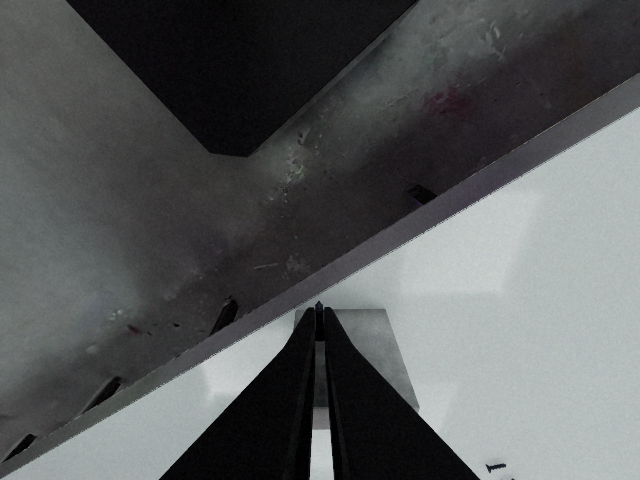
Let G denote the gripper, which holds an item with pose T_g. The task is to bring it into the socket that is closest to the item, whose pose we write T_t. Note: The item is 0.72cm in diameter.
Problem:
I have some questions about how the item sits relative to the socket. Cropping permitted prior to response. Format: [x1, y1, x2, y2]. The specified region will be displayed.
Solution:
[290, 270, 420, 400]
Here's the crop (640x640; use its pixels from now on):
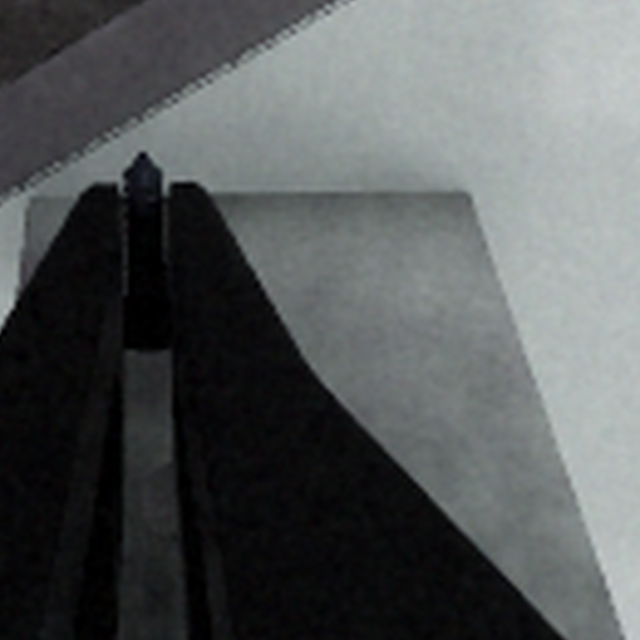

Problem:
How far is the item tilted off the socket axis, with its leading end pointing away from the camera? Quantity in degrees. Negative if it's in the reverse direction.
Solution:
-6

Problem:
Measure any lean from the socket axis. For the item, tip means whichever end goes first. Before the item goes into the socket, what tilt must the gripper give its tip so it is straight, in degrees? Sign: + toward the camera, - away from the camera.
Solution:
-6°

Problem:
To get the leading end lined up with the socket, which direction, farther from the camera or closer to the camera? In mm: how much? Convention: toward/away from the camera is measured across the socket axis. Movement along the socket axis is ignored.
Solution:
4 mm closer

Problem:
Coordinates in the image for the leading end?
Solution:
(147, 323)

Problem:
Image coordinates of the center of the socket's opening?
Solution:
(181, 499)

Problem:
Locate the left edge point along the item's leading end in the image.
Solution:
(108, 324)

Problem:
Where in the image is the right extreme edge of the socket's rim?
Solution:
(224, 498)

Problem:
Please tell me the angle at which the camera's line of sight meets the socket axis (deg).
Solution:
35

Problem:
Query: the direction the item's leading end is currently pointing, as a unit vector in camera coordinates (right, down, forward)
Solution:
[0.02, 0.93, 0.36]

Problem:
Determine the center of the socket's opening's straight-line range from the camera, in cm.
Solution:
12.9 cm

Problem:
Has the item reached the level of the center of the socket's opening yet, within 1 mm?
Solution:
no

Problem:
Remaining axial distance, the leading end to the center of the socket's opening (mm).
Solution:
20 mm

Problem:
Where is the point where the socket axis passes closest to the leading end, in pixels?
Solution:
(180, 356)

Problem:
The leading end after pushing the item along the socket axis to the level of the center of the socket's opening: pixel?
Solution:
(150, 465)
